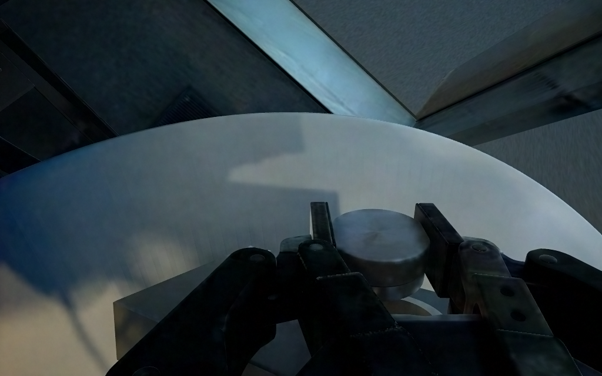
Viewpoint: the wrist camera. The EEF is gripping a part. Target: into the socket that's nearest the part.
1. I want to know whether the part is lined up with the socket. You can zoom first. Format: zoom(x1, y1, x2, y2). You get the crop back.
zoom(270, 150, 480, 360)
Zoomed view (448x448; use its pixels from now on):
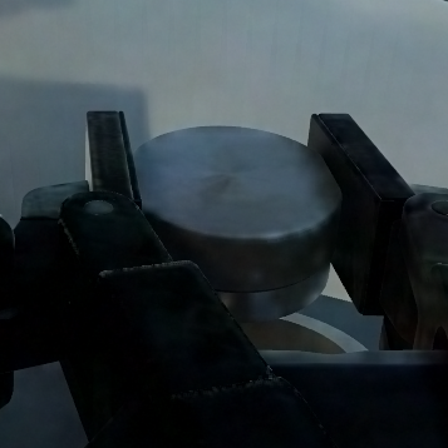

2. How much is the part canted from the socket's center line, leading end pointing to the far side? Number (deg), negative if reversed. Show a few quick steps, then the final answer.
If it were straight, the part would be seen about 68° from end-on
It's seen about 54° from end-on
Its back end leans 68 - 54 = 14° to the near side, so its leading end points to the far side
Answer: 14

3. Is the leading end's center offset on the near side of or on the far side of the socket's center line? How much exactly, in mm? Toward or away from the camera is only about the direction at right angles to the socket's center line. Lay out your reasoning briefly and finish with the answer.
Leading end at [225, 255], socket at [248, 358]
Gap along the axis ≈ 22.0 mm
Pushed straight in, it lands at [218, 363]
Its miss has a component of 8.5 px to the near side
Scale that way ≈ 2.51 px/mm
Offset = 8.5 / 2.51 = 3.4 mm
Answer: 3.4 mm to the near side

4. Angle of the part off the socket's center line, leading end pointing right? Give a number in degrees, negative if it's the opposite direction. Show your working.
Leading end at [225, 255]
10 mm back along its center line: [227, 211]
If it were straight, that would be at [228, 205]
The difference has a component of 0.3 px right
At about 5.51 px/mm, that's 0.3 / 5.51 = 0.1 mm
Its back end leans asin(0.1 / 10) = 1° that way, so its leading end points left
Answer: -1
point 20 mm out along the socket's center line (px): [255, 262]
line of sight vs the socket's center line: 62°
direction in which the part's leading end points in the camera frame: [0.02, 0.91, 0.42]
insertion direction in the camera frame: [-0.02, 0.98, 0.19]
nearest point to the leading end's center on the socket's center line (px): [256, 252]
